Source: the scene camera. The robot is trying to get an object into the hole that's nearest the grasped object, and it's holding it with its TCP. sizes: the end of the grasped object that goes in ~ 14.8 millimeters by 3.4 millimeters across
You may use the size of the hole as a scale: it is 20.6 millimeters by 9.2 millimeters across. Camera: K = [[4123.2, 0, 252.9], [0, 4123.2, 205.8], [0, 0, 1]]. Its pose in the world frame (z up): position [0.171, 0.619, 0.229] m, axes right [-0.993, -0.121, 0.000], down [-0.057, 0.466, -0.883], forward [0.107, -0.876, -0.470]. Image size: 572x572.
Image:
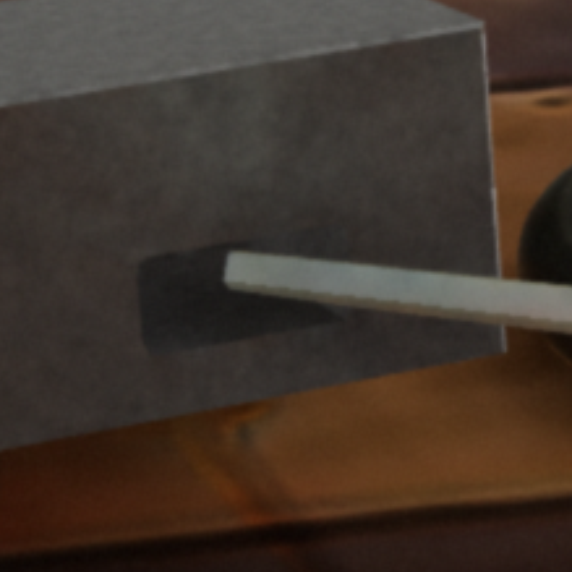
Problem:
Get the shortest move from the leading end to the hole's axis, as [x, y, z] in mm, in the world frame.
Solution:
[-0.2, 0.5, -2.3]

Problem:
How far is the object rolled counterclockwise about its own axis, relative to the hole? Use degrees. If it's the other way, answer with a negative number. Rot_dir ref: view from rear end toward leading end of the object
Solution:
-19

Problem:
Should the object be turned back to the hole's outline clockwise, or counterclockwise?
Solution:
counterclockwise

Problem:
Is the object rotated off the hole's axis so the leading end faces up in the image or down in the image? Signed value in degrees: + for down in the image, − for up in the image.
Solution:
8

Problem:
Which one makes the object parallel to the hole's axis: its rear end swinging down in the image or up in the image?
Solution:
down

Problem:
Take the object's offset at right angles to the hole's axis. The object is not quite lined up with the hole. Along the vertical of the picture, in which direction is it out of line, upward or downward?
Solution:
Upward

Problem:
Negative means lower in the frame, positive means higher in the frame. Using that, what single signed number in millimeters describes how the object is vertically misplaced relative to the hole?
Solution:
+2.4 mm

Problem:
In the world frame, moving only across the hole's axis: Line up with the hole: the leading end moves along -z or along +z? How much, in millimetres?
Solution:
2.3 mm -z

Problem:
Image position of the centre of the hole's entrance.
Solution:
[246, 289]

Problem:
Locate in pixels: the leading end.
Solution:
[261, 274]

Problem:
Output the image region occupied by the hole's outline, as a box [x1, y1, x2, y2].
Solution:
[135, 221, 354, 358]

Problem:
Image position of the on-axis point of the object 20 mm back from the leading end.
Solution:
[386, 289]

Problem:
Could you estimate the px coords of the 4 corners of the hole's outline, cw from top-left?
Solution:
[135, 259], [347, 221], [354, 318], [143, 358]

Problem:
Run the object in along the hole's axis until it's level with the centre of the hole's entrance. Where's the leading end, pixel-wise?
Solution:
[244, 264]

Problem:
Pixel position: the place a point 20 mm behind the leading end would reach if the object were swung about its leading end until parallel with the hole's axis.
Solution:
[345, 327]
